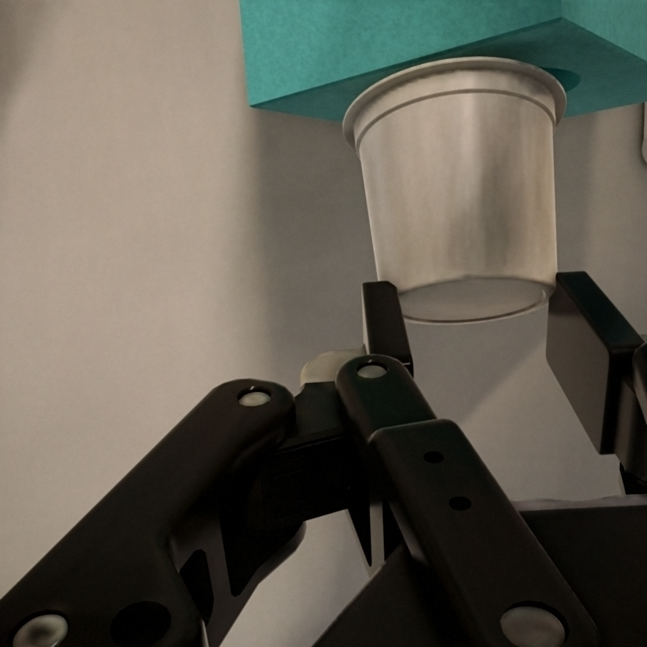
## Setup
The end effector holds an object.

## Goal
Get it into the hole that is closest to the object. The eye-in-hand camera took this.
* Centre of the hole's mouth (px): (473,95)
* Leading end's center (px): (452,120)
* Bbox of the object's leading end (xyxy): [342, 56, 565, 169]
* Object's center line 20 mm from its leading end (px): (459,201)
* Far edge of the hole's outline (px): (473,114)
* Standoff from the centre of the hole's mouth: 10.6 mm
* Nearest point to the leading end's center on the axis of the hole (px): (476,136)
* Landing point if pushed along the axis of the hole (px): (448,73)
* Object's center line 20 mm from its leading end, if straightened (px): (458,207)
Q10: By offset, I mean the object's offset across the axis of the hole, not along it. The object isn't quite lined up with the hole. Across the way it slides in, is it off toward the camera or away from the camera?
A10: toward
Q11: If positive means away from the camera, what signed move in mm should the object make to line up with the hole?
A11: +27.7 mm
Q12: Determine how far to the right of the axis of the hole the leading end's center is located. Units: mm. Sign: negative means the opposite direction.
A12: -5.5
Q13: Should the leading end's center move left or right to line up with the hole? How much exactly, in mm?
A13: 5.5 mm right
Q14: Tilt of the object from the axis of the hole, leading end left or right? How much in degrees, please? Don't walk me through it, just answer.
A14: 1° left
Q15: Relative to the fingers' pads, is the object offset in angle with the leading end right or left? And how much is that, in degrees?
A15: 1° right
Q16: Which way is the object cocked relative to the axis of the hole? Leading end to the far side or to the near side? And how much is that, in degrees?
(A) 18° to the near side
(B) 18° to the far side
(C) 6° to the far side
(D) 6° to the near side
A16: B
